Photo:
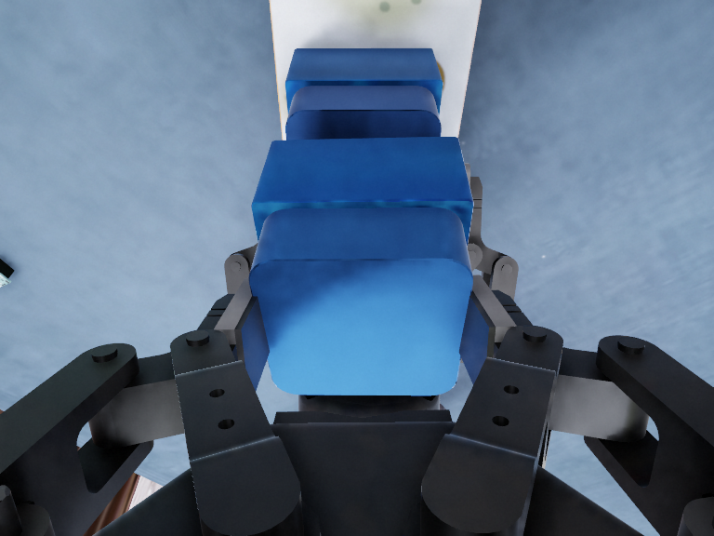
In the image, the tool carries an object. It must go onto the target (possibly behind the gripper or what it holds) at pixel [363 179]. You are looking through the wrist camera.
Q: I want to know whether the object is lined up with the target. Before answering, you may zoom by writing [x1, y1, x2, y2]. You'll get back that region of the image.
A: [160, 20, 540, 400]
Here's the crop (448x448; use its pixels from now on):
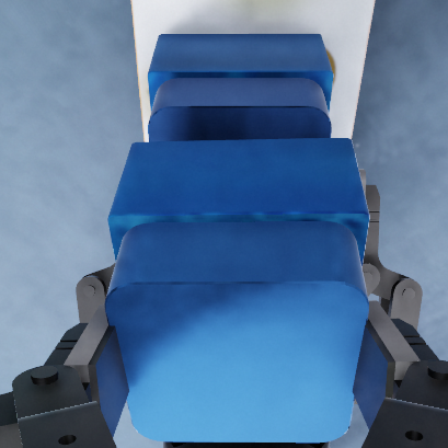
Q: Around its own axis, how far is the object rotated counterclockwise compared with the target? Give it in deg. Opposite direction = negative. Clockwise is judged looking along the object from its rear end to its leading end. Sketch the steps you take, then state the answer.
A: Across its leading end, its midline runs from [144, 231] to [343, 230]
Matched to the target, that would run from [143, 229] to [342, 232]
So it's rolled about 1° counterclockwise
Final answer: 1
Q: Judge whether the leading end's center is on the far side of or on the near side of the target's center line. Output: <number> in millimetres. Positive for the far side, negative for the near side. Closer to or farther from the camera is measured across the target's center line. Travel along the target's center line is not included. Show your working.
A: Leading end at [242, 231], target at [239, 188]
Gap along the axis ≈ 20.7 mm
Pushed straight on, it lands at [242, 196]
Its miss has a component of 7.7 px to the far side
Scale that way ≈ 2.49 px/mm
Offset = 7.7 / 2.49 = 3.1 mm
Final answer: 3.1
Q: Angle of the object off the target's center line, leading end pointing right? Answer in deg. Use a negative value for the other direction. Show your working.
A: Leading end at [242, 231]
50 mm back along its center line: [239, 345]
If it were straight, that would be at [243, 344]
The difference has a component of 3.6 px left
At about 3.87 px/mm, that's 3.6 / 3.87 = 0.9 mm
Its rear end leans asin(0.9 / 50) = 1° that way, so its leading end points right
Final answer: 1
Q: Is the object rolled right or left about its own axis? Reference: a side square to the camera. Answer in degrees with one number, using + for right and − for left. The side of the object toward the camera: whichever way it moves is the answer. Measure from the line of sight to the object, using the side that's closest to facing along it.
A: -3
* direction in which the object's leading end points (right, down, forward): [0.03, -0.67, 0.74]
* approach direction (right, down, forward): [0.01, -0.66, 0.75]
